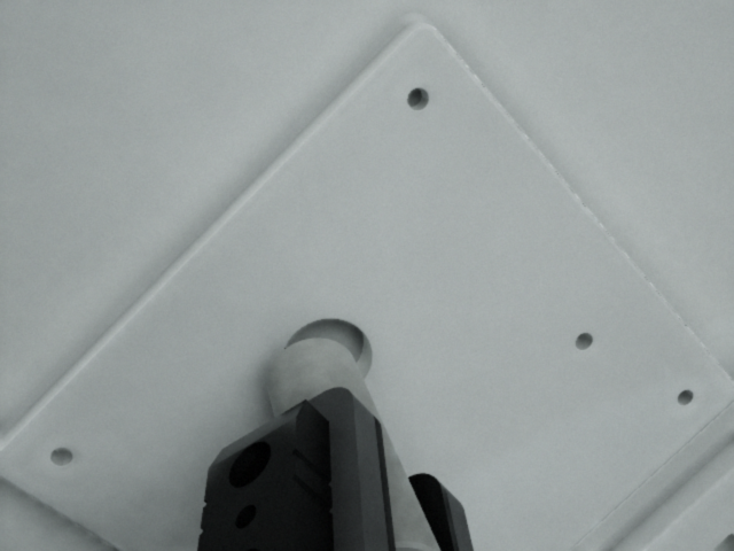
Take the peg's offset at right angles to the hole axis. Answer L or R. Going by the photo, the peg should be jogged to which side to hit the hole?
R
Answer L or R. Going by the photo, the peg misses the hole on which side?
L
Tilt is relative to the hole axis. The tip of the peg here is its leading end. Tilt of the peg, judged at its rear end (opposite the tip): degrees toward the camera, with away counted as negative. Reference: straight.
-6°
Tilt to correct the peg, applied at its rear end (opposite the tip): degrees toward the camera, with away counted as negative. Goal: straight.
6°
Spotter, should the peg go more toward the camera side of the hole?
No
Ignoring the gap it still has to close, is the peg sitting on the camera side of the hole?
Yes
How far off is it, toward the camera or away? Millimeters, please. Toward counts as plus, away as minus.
+3 mm
